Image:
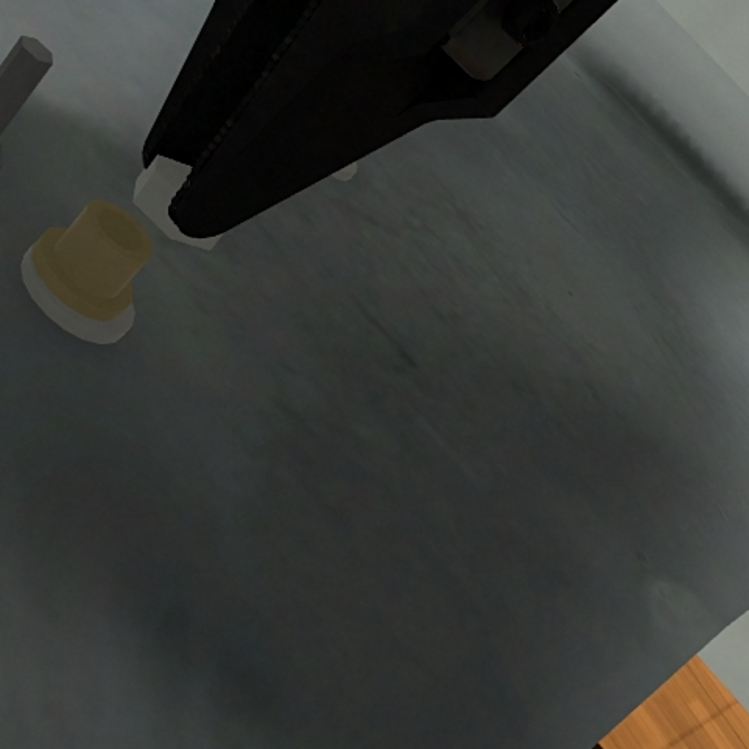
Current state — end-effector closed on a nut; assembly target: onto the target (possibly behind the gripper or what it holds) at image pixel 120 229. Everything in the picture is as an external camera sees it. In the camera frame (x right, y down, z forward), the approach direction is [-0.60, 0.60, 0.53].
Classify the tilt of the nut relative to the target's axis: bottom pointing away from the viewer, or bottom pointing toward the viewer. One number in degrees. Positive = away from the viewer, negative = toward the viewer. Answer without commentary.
-3
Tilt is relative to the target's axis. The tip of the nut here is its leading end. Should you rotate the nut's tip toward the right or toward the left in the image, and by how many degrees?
Toward the left, 5°
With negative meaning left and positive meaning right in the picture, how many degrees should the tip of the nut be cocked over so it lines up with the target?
-5°
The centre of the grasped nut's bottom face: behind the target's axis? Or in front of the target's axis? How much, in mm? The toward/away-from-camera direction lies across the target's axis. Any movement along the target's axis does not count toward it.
3.8 mm behind
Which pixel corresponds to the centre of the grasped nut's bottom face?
(173, 215)
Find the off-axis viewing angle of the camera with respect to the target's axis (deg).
63
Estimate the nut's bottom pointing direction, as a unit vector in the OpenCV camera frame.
[-0.55, 0.67, 0.50]
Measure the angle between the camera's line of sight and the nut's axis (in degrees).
68
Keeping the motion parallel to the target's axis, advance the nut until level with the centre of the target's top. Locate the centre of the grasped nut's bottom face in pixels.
(151, 239)
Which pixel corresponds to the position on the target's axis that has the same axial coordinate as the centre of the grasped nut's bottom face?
(141, 205)
